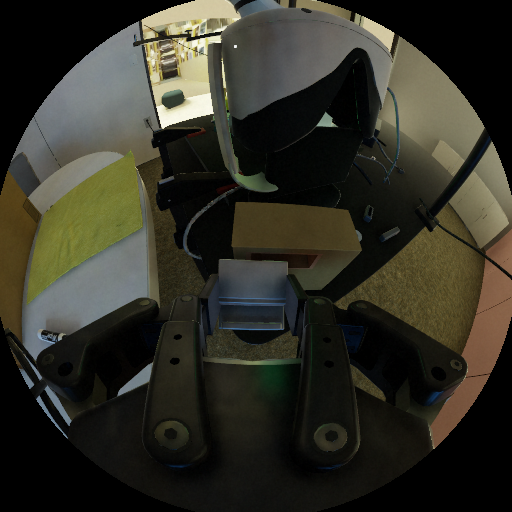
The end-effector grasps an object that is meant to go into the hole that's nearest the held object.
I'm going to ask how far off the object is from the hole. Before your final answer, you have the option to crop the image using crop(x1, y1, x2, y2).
crop(170, 190, 380, 400)
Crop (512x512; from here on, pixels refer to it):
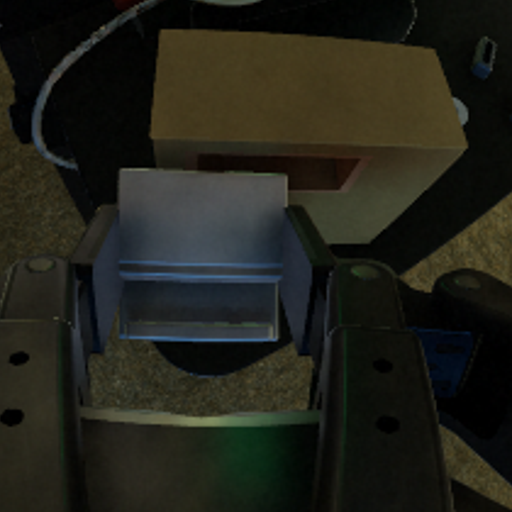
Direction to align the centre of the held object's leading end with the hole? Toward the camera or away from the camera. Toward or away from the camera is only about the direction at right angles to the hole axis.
away
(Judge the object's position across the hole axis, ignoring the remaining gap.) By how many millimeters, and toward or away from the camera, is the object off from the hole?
2 mm toward the camera.
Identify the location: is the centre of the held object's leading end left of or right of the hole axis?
left
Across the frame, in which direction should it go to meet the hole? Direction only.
right
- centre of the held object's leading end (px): [202, 182]
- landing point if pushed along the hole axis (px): [202, 172]
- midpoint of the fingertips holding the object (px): [201, 236]
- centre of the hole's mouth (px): [275, 174]
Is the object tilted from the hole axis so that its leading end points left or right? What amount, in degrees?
right, 1.0 degrees
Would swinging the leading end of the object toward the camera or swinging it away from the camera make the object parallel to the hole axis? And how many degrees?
away, 6.6 degrees
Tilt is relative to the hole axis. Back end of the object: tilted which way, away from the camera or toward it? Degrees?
Away from the camera, 6.6°
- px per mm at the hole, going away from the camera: 1.6
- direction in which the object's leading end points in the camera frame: [0.01, -0.93, 0.38]
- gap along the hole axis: 3 mm
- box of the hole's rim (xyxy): [195, 153, 361, 190]
